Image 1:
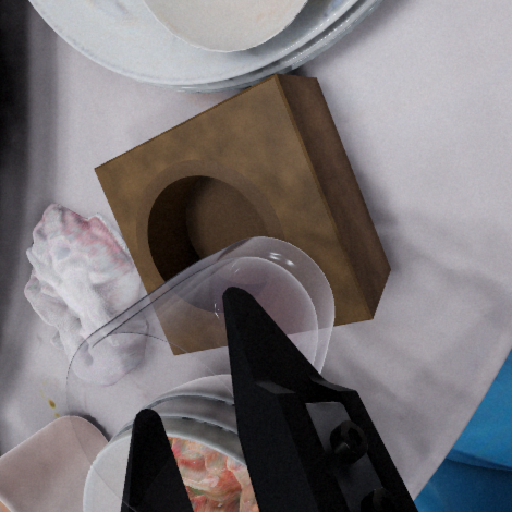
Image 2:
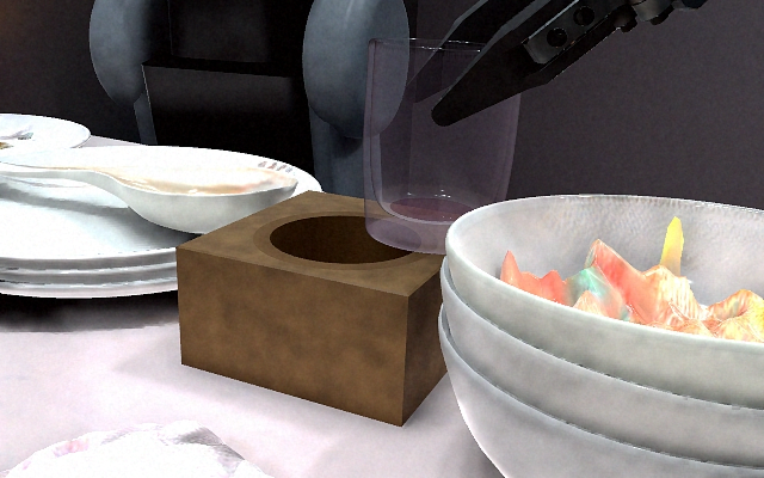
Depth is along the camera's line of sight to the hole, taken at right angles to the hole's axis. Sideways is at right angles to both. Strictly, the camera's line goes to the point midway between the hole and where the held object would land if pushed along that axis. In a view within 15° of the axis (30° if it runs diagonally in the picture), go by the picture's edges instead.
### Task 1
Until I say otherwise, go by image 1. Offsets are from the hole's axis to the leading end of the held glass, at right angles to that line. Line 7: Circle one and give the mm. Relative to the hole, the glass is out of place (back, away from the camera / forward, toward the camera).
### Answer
Forward, toward the camera, 8.8 mm
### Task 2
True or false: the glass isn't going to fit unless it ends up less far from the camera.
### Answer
False
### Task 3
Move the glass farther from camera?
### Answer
Yes
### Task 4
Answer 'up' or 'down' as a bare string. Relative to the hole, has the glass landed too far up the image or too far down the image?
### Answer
down
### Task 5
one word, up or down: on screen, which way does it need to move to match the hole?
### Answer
up
